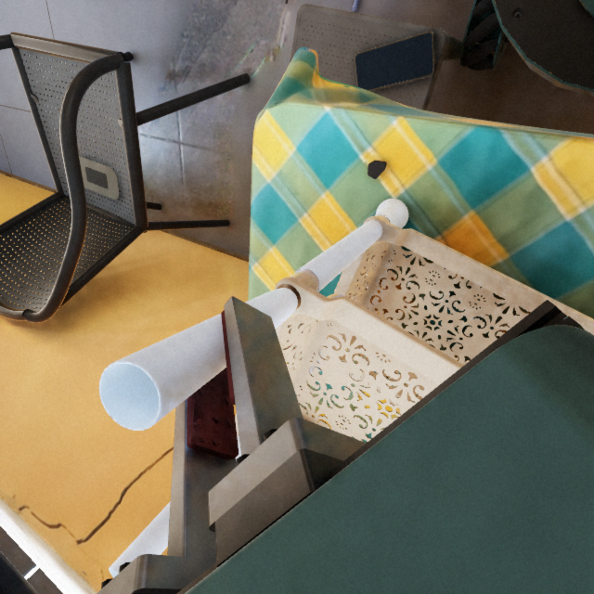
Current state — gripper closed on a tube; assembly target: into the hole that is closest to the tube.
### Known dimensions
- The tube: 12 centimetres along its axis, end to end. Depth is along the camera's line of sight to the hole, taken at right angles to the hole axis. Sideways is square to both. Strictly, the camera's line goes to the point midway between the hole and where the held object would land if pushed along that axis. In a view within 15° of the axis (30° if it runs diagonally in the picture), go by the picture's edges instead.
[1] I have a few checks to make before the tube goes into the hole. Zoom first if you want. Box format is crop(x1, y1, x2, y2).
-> crop(230, 270, 330, 370)
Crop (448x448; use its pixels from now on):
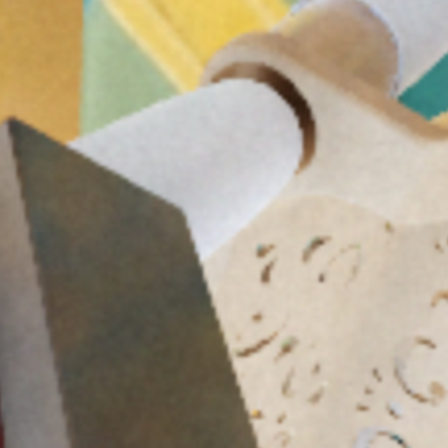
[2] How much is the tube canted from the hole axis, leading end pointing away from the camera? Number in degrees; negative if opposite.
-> 21
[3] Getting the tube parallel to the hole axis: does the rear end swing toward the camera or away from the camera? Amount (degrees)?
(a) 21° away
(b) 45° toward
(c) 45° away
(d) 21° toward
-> a
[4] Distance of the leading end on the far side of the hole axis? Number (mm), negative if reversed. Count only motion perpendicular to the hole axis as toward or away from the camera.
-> -0.4
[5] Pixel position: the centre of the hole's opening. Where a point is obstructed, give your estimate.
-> (260, 121)
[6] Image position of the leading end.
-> (242, 140)
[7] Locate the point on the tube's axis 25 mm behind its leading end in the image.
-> (170, 184)
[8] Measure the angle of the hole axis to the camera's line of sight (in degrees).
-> 41°
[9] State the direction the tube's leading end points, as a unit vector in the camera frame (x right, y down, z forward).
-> [0.28, -0.18, 0.94]
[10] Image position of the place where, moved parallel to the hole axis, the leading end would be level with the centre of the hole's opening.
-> (264, 123)
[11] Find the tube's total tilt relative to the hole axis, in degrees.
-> 21°
